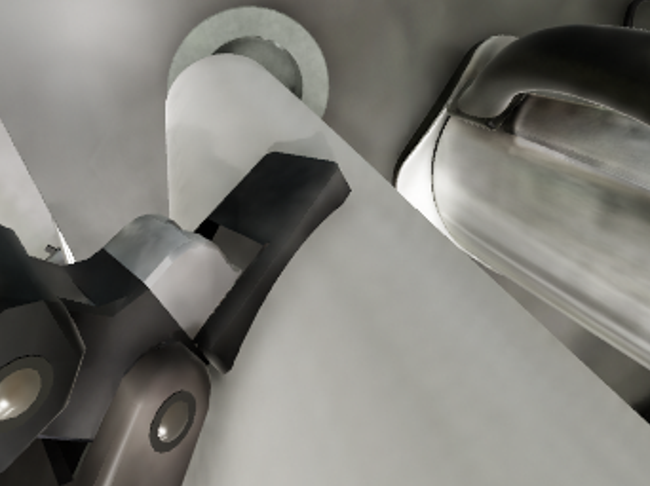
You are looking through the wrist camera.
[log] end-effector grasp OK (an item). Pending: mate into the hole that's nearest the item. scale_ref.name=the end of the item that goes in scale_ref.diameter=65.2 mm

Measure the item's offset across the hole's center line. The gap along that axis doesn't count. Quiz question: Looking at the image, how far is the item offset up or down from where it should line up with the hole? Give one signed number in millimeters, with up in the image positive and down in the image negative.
-8.5 mm

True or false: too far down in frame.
True

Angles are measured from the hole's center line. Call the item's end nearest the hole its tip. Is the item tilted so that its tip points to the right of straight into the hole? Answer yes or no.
no

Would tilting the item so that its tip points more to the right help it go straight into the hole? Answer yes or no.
yes

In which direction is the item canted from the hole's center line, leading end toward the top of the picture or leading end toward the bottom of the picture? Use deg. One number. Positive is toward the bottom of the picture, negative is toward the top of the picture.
-9

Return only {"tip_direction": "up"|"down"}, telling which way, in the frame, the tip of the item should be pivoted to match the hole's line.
{"tip_direction": "down"}
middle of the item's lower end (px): (224, 109)
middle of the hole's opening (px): (252, 89)
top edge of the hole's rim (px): (251, 35)
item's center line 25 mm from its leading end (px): (232, 126)
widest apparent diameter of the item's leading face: 116 px
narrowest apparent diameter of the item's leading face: 105 px

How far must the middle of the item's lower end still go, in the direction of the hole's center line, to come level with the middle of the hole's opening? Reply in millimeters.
Can't tell exactly from nearly end-on: roughly 5 to 29 mm. A side view would help.
